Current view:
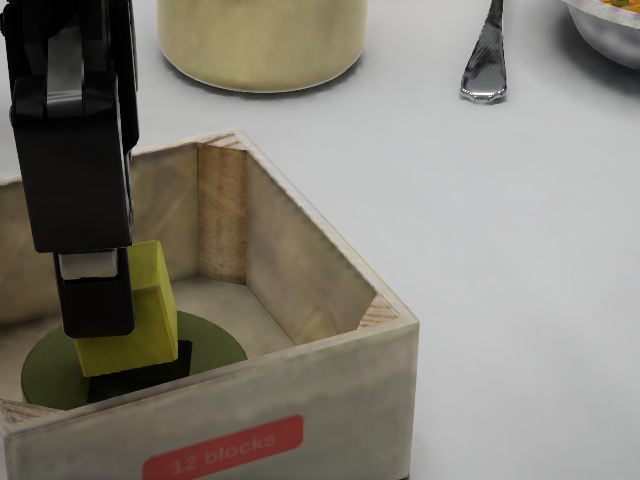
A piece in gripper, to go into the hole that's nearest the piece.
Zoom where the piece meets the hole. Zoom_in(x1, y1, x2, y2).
zoom_in(30, 240, 230, 440)
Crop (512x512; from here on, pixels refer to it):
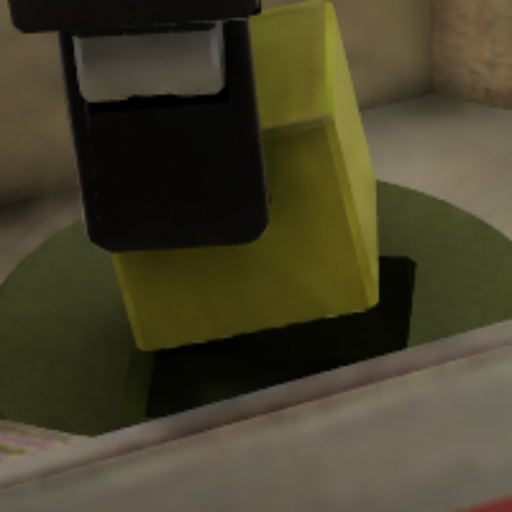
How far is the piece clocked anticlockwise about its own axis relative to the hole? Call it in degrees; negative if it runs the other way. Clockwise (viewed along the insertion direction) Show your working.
Across its lower end, its midline runs from [141, 290] to [378, 245]
Matched to the hole, that would run from [142, 283] to [378, 251]
So it's rolled about 5° anticlockwise
Final answer: 5
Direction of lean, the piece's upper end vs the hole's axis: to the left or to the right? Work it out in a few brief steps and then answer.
Lower end at [260, 267]
10 mm back along its center line: [242, 200]
If it were straight, that would be at [257, 201]
The difference has a component of 15.3 px to the left
At about 8.17 px/mm, that's 15.3 / 8.17 = 1.9 mm
Its upper end leans asin(1.9 / 10) = 11° that way, so its lower end points to the right
Final answer: Left
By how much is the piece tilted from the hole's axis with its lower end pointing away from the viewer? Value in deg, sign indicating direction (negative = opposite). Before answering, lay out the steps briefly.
If it were straight, the piece would be seen about 54° from end-on
It's seen about 58° from end-on
Its upper end leans 58 - 54 = 4° away from the viewer, so its lower end points toward the viewer
Final answer: -4
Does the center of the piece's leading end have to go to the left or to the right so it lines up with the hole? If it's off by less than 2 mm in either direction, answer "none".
none
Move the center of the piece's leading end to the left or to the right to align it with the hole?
Right
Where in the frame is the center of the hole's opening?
[271, 334]
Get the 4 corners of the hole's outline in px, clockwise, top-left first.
[149, 250], [417, 256], [399, 423], [118, 416]
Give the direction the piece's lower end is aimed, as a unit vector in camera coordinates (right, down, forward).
[0.17, 0.85, 0.50]
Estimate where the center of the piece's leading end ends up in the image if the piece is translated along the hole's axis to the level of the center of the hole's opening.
[262, 329]
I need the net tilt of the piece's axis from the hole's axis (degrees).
11
